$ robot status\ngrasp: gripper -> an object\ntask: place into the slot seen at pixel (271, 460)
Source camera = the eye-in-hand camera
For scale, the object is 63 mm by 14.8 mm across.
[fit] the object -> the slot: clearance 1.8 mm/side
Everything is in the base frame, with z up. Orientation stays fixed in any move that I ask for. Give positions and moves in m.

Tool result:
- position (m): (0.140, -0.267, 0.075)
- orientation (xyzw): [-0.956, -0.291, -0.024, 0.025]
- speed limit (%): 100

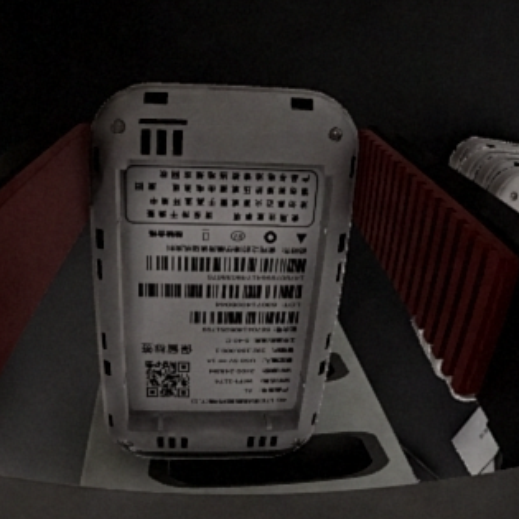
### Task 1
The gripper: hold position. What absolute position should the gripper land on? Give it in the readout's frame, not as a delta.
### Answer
(0.140, -0.267, 0.075)
